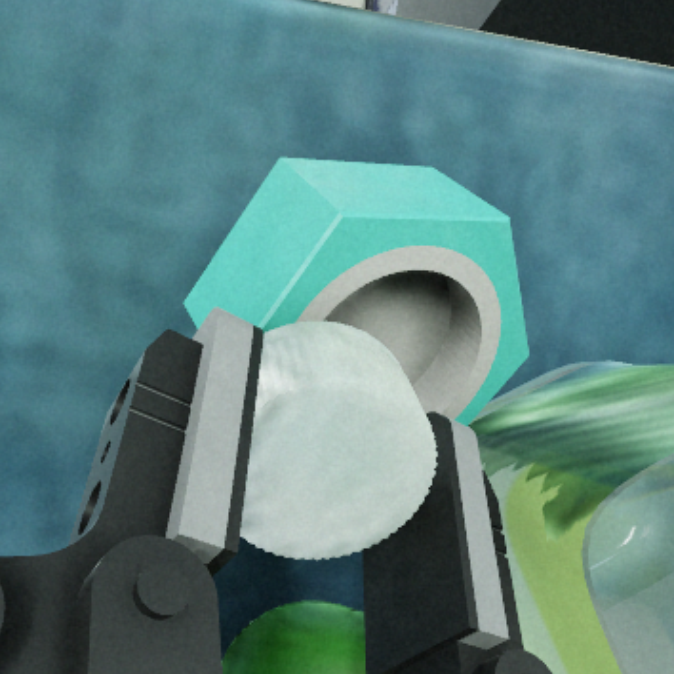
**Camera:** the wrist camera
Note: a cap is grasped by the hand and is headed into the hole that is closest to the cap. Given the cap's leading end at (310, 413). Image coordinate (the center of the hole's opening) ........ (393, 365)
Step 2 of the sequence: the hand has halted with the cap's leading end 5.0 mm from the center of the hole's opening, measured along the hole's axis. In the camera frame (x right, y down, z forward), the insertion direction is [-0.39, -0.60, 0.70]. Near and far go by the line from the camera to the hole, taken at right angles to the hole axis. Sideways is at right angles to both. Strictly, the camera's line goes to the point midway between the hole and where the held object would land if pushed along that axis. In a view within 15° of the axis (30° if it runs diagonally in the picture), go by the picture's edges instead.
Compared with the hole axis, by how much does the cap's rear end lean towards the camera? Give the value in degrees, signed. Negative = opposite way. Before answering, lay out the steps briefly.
Leading end at (310, 413)
10 mm back along its center line: (319, 449)
If it were straight, that would be at (334, 451)
The difference has a component of 9.1 px closer to the camera
At about 4.77 px/mm, that's 9.1 / 4.77 = 1.9 mm
Its rear end leans asin(1.9 / 10) = 11° that way, so its leading end points farther from the camera
Answer: 11
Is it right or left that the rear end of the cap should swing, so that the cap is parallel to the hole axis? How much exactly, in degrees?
right, 9°
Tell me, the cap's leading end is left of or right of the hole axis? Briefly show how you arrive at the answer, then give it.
Leading end at (310, 413), hole at (393, 365)
Gap along the axis ≈ 5.0 mm
Pushed straight in, it lands at (298, 395)
Its miss has a component of 93.3 px left
Scale that way ≈ 6.03 px/mm
Offset = 93.3 / 6.03 = 15.5 mm
Answer: left
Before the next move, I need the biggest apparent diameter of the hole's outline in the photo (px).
206 px
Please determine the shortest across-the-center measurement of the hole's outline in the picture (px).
149 px
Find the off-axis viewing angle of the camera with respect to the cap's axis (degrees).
33°
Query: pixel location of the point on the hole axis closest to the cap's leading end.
(407, 381)
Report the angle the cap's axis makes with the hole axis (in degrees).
14°
